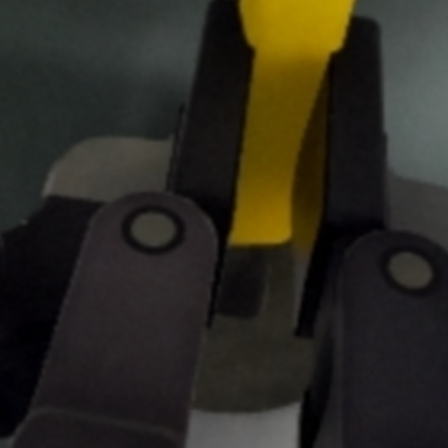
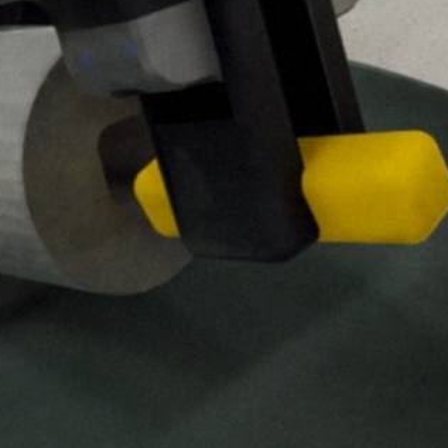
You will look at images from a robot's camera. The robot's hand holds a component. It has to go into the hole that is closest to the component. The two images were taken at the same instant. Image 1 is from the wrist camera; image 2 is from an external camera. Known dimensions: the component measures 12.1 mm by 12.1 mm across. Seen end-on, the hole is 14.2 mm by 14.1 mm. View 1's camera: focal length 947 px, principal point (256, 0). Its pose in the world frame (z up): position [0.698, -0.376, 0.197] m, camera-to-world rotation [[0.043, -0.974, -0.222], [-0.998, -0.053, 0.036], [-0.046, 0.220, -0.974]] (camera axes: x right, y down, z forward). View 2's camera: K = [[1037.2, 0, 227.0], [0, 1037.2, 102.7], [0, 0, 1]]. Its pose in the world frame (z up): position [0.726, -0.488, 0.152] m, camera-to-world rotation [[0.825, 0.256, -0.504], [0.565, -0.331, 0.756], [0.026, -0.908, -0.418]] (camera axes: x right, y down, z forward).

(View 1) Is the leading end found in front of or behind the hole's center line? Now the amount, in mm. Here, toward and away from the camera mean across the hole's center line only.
behind, 4.7 mm

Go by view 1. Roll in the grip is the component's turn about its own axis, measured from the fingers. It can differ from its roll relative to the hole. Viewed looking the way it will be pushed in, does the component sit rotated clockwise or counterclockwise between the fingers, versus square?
counterclockwise

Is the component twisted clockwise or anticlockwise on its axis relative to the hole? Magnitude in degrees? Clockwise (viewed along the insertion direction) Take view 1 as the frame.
anticlockwise, 14.5°

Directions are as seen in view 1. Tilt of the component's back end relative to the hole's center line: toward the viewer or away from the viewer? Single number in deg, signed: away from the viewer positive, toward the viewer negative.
-4.5

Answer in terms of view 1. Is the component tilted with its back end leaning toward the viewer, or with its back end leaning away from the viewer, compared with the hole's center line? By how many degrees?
toward, 4.5°
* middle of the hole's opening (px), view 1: (222, 276)
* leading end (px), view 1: (248, 220)
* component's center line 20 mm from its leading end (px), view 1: (269, 121)
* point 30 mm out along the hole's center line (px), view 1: (252, 118)
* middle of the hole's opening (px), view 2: (134, 157)
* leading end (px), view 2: (161, 191)
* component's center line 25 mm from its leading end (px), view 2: (272, 189)
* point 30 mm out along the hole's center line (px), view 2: (266, 165)
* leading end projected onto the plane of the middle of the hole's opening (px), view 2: (130, 188)
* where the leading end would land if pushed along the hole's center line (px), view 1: (241, 256)
